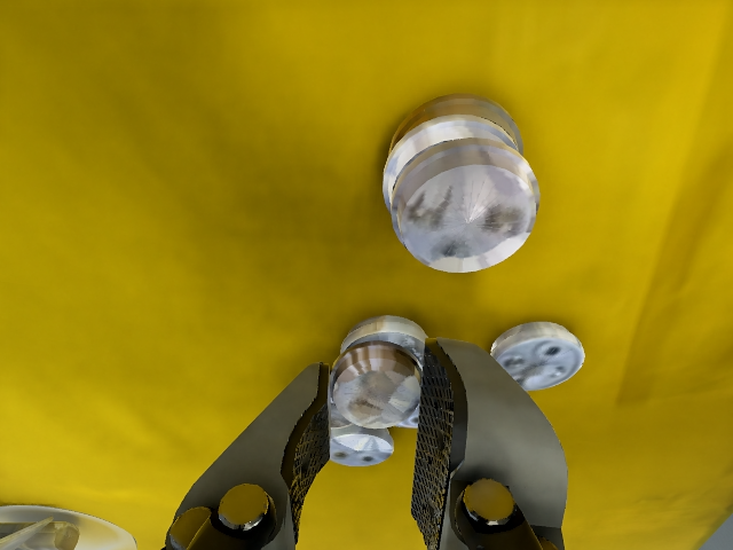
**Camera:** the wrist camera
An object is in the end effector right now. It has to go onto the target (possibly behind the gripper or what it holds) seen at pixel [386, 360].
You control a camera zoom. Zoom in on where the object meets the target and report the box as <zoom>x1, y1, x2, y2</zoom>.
<zoom>270, 270, 460, 460</zoom>
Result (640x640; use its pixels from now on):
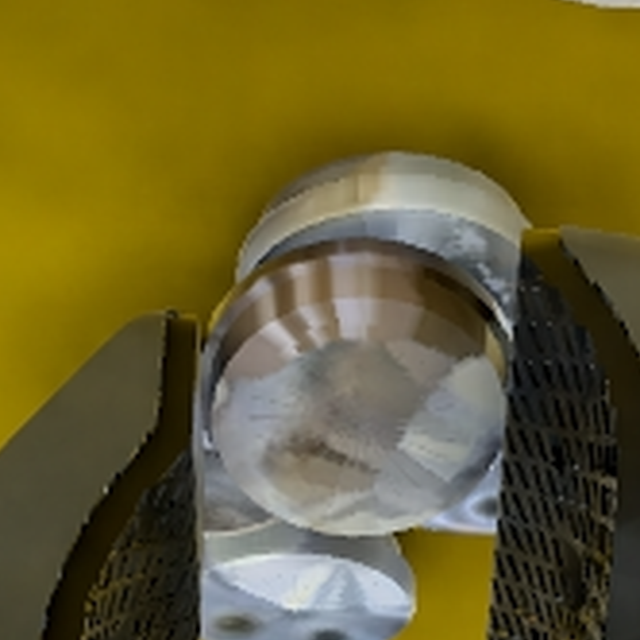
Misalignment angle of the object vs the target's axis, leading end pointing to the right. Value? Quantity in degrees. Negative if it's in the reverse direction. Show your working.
Leading end at [357, 369]
10 mm back along its center line: [360, 450]
If it were straight, that would be at [358, 480]
The difference has a component of 2.9 px to the right
At about 13.07 px/mm, that's 2.9 / 13.07 = 0.2 mm
Its tail end leans asin(0.2 / 10) = 1° that way, so its leading end points to the left
Answer: -1
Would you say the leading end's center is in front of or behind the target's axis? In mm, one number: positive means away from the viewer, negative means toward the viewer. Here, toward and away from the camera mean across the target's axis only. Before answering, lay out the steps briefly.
Leading end at [357, 369], target at [392, 305]
Gap along the axis ≈ 4.1 mm
Pushed straight on, it lands at [356, 327]
Its miss has a component of 21.3 px away from the viewer
Scale that way ≈ 7.22 px/mm
Offset = 21.3 / 7.22 = 3.0 mm
Answer: 3.0
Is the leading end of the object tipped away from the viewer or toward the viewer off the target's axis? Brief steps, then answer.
If it were straight, the object would be seen about 56° from end-on
It's seen about 37° from end-on
Its tail end leans 56 - 37 = 19° toward the viewer, so its leading end points away from the viewer
Answer: Away
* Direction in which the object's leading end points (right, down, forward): [-0.01, -0.41, 0.91]
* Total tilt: 19°
